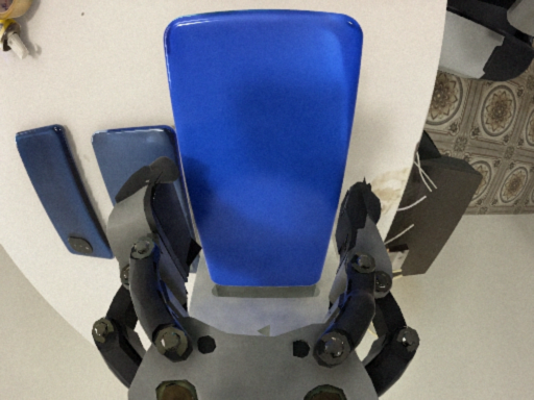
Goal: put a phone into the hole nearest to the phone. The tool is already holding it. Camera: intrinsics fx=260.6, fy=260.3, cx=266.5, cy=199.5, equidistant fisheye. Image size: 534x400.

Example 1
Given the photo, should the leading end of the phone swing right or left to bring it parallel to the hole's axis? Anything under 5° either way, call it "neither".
neither

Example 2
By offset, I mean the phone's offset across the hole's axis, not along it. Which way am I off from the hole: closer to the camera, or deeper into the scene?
Deeper into the scene.

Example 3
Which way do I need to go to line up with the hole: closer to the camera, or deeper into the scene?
Closer to the camera.

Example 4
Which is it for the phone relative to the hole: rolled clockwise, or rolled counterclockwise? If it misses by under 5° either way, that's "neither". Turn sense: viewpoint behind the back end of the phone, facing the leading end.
neither

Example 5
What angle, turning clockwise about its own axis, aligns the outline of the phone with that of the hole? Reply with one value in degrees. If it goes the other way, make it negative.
-0.5

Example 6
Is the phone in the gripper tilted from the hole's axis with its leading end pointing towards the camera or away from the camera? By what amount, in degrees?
away, 1.2°

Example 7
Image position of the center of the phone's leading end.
(265, 283)

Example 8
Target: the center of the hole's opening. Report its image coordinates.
(265, 291)

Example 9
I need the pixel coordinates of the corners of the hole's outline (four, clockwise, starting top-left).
(213, 283), (318, 283), (320, 296), (211, 296)

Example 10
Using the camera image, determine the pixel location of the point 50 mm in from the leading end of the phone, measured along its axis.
(264, 236)

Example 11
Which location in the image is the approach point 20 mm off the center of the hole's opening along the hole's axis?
(266, 275)

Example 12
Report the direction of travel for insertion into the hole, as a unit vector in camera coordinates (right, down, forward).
[-0.01, 0.80, 0.60]

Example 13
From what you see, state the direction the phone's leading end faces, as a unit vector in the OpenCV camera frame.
[0.00, 0.79, 0.62]

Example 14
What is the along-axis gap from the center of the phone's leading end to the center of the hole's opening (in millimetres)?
7 mm

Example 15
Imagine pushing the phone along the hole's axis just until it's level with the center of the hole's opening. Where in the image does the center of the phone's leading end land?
(265, 289)

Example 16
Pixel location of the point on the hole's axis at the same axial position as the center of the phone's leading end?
(265, 285)

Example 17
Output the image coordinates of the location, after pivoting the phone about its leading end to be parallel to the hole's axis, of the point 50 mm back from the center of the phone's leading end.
(265, 234)
